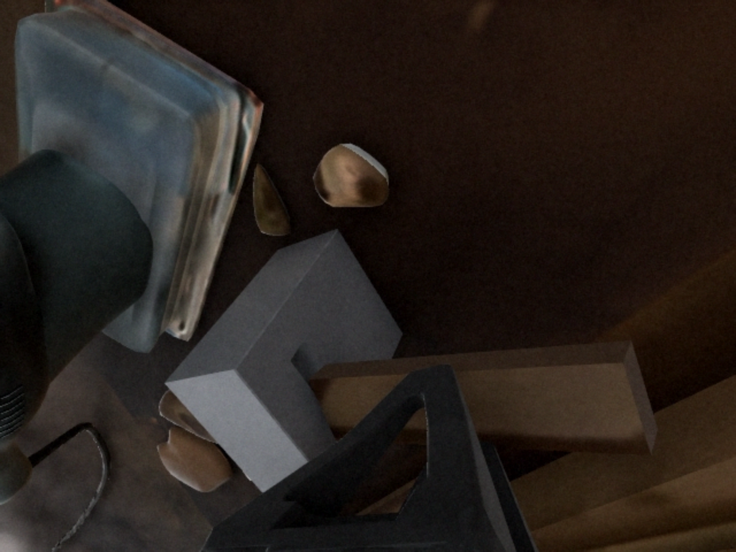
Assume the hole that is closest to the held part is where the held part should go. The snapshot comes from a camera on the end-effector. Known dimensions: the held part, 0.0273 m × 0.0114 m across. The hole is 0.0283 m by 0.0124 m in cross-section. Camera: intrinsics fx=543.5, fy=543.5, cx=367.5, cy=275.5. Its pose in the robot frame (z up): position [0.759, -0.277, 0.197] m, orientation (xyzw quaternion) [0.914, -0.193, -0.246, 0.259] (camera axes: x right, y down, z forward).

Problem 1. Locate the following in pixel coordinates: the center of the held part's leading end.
(330, 402)
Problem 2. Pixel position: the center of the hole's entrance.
(316, 375)
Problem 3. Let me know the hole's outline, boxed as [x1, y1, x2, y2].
[290, 339, 339, 411]
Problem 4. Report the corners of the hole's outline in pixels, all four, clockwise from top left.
(304, 339), (339, 389), (328, 411), (290, 360)
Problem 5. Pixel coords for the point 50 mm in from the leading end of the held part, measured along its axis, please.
(438, 400)
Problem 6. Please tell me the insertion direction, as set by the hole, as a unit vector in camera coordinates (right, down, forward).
[-0.80, 0.23, 0.55]
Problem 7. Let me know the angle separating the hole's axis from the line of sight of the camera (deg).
49°
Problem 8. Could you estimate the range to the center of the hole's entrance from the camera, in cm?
22.2 cm
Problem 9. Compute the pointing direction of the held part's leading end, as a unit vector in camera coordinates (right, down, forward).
[-0.76, 0.16, 0.63]
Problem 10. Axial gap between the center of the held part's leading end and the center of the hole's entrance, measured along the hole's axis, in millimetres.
6.1 mm
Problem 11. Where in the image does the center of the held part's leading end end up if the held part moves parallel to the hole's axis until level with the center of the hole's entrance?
(319, 403)
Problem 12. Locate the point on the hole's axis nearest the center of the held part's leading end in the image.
(327, 373)
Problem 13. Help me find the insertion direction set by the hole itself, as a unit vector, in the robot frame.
[-1.00, 0.00, 0.00]
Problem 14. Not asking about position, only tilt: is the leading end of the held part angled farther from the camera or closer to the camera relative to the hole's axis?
farther
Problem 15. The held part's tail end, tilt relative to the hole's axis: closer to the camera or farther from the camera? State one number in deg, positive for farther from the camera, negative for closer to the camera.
-5
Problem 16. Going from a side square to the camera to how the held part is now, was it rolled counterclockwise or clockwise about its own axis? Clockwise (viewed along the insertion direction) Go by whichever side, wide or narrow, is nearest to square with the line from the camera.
counterclockwise
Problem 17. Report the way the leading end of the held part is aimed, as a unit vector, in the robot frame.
[-0.99, 0.00, -0.12]
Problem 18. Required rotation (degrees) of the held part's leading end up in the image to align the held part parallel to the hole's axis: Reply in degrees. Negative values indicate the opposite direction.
-4
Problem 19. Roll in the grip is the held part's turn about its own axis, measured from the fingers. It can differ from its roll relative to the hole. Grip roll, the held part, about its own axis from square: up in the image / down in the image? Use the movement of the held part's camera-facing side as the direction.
up
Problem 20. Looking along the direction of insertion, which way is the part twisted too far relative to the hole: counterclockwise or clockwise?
clockwise
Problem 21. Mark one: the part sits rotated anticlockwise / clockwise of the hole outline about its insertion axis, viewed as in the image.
clockwise
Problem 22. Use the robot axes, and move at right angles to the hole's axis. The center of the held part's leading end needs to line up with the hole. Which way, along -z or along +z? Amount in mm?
-z, 7.3 mm
